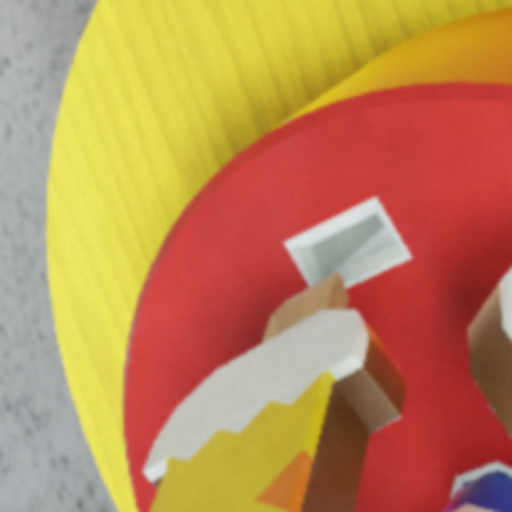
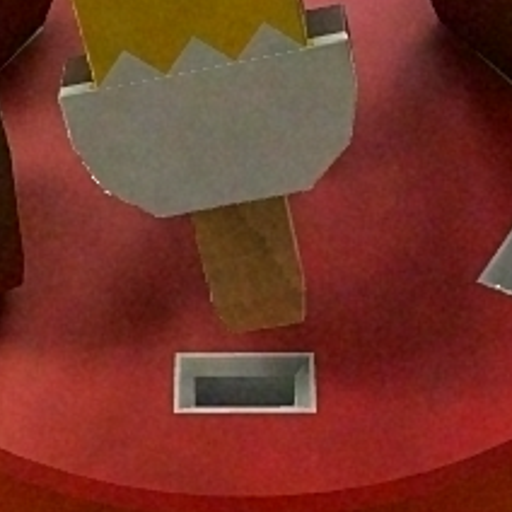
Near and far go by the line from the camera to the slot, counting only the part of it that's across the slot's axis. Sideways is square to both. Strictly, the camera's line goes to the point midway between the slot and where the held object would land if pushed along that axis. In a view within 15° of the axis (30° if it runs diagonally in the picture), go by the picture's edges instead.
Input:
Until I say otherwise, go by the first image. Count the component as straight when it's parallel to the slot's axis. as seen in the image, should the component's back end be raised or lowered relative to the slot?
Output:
it should be raised.

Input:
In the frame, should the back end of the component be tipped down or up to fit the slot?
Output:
up

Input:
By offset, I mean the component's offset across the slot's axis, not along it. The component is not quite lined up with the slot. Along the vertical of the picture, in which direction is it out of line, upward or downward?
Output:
Downward

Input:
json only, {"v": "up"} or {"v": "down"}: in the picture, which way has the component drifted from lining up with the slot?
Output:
{"v": "down"}

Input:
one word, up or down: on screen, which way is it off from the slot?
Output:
down

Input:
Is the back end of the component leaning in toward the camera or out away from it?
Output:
toward

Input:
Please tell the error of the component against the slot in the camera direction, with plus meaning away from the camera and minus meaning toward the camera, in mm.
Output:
+2.5 mm
